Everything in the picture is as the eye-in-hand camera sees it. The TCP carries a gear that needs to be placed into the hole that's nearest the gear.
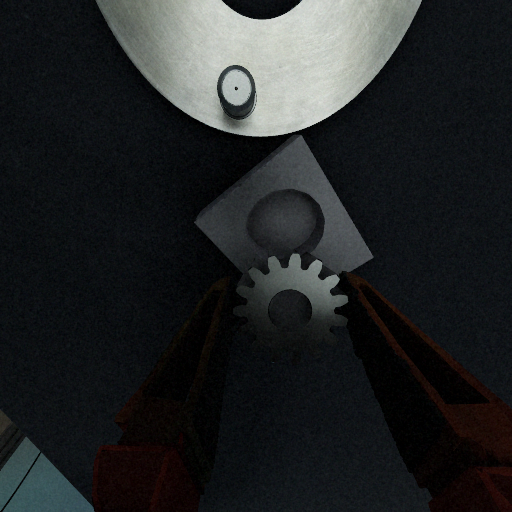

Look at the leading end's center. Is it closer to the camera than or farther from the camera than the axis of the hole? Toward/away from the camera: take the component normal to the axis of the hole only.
Farther
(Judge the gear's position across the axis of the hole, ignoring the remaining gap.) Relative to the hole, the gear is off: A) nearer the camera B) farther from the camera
B
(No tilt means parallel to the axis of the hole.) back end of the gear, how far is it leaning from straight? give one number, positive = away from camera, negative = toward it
-22°
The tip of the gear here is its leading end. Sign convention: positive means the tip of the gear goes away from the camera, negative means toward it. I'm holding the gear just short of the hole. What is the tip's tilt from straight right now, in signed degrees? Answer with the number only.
22
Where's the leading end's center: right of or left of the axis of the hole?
Left
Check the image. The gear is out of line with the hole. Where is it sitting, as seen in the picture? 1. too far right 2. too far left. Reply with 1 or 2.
2
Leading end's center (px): (285, 291)
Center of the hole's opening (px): (285, 229)
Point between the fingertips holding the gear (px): (285, 293)
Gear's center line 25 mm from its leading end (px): (289, 310)
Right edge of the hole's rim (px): (324, 216)
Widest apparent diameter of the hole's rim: 80 px
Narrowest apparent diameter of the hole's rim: 73 px
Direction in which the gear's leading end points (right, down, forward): [0.05, -0.11, 0.99]
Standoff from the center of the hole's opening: 30.1 mm
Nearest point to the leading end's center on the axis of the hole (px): (295, 254)
